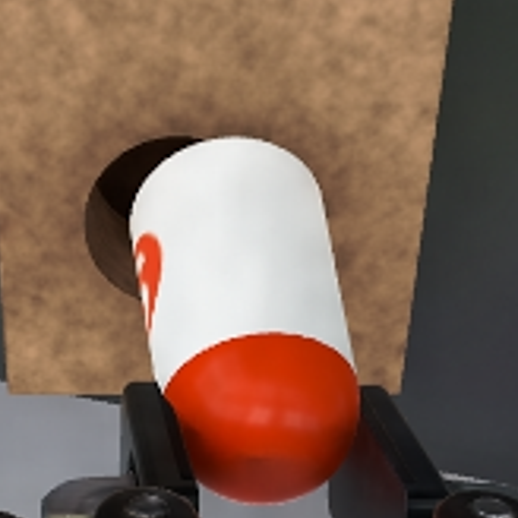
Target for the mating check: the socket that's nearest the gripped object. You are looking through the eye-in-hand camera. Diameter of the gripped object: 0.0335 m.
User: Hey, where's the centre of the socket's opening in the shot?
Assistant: [175, 224]
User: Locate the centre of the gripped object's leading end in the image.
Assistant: [224, 210]
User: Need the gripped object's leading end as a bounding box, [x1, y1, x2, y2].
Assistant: [132, 132, 316, 280]
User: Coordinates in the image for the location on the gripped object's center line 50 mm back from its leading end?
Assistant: [262, 421]
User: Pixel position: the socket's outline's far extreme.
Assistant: [186, 305]
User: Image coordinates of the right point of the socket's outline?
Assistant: [267, 211]
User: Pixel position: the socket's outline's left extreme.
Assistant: [85, 237]
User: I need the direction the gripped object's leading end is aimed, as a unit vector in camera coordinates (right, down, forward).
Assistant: [-0.02, -0.71, 0.70]
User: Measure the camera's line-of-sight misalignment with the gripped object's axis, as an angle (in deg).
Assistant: 38°
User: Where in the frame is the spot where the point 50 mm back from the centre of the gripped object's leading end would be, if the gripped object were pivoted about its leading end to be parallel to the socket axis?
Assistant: [249, 350]
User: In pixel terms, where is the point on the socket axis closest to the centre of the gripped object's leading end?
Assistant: [177, 245]
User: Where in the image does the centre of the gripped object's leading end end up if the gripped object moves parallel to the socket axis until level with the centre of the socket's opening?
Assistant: [220, 190]
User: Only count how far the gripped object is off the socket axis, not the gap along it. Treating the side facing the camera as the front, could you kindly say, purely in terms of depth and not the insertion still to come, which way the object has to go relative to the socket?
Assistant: Toward the back
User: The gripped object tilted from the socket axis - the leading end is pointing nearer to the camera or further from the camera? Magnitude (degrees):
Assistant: nearer, 15°
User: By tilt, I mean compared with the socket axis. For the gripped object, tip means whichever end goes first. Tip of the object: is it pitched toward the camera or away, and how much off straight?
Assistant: Toward, 15°
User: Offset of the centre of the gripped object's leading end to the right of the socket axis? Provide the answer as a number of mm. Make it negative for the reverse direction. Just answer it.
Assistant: 9
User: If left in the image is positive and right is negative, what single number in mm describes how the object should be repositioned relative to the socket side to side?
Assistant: +9 mm
